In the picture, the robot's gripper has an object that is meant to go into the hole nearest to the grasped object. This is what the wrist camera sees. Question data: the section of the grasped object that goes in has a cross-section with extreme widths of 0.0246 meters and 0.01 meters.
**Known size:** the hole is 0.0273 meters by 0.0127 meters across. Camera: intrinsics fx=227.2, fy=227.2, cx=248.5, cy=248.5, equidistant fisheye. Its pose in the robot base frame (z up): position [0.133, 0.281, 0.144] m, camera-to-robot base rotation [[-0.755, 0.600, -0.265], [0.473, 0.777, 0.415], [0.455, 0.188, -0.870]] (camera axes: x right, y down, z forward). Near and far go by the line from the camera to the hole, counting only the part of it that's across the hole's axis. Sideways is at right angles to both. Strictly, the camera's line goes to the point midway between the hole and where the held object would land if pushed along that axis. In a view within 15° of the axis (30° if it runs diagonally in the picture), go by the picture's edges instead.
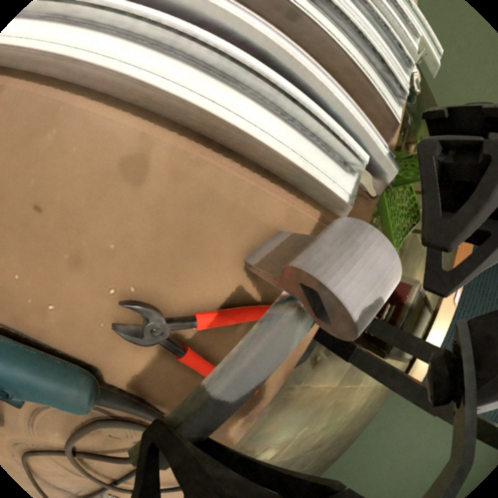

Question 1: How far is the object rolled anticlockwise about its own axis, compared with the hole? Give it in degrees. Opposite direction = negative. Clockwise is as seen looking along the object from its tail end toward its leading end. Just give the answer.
-6
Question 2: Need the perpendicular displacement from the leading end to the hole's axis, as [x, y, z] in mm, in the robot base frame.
[0.0, 2.1, 4.0]
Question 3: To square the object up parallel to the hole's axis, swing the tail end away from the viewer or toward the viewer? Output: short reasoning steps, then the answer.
If it were straight, the object would be seen about 75° from end-on
It's seen about 80° from end-on
Its tail end leans 80 - 75 = 5° away from the viewer, so its leading end points toward the viewer
Final answer: toward
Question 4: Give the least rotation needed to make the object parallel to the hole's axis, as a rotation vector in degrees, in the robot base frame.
[0, 2, -9]
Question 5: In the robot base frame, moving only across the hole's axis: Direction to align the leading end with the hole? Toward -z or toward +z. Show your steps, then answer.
Move toward the bottom of the picture ≈ 4.4 mm, along [0.00, 0.68, 0.74]
Move away from the viewer ≈ -1.2 mm, along [0.00, 0.74, -0.68]
z: 4.4 × 0.74 + -1.2 × -0.68 = 4.1 mm
Final answer: +z
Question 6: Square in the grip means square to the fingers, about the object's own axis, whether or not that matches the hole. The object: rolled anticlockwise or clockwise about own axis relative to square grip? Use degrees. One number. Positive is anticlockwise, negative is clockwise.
-9
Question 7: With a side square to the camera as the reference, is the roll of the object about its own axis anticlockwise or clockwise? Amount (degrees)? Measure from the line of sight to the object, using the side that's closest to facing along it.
anticlockwise, 36°
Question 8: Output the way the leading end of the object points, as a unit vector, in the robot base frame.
[-0.99, -0.16, -0.03]
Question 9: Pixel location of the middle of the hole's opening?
[316, 305]
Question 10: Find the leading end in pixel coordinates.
[301, 308]
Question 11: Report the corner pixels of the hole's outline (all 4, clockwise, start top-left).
[298, 281], [317, 291], [333, 327], [315, 317]
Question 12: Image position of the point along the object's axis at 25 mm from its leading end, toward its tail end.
[267, 349]
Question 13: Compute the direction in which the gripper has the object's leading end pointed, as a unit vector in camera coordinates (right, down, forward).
[0.66, -0.72, 0.22]
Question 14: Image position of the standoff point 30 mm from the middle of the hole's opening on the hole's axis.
[269, 350]
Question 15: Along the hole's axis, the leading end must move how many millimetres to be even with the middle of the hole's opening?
5.7 mm
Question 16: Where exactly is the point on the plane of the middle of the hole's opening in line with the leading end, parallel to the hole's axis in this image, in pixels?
[309, 300]
